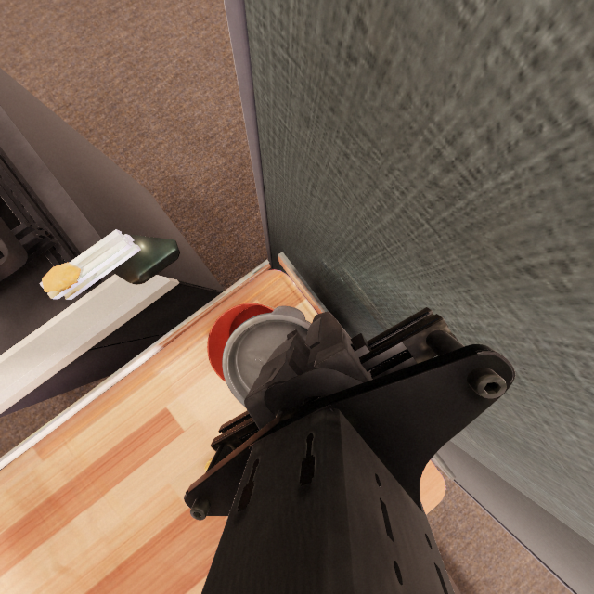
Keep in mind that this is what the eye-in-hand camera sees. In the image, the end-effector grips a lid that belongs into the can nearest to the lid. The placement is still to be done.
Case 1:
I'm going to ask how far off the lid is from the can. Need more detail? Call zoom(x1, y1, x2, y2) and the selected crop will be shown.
zoom(160, 270, 430, 540)
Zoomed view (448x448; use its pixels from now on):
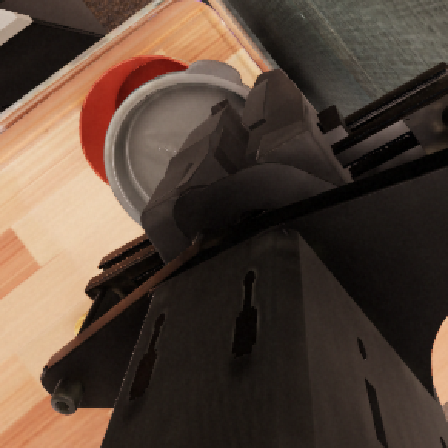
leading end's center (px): (199, 154)
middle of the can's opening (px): (150, 125)
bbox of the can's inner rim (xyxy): [81, 57, 218, 195]
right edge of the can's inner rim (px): (219, 125)
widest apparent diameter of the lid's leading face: 154 px
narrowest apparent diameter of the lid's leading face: 140 px
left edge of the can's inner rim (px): (80, 126)
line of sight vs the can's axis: 14°
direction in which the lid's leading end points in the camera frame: [0.09, -0.18, 0.98]
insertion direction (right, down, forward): [-0.04, 0.05, 1.00]
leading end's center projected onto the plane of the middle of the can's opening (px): (202, 136)
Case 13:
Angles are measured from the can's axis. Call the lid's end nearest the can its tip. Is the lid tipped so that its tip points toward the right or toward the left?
Its tip points toward the right.
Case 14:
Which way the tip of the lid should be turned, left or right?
It should be turned to the left.
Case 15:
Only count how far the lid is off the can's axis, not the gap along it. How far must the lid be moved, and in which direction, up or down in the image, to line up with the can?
5 mm up
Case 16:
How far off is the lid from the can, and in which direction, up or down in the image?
5 mm down
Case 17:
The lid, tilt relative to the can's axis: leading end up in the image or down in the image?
up
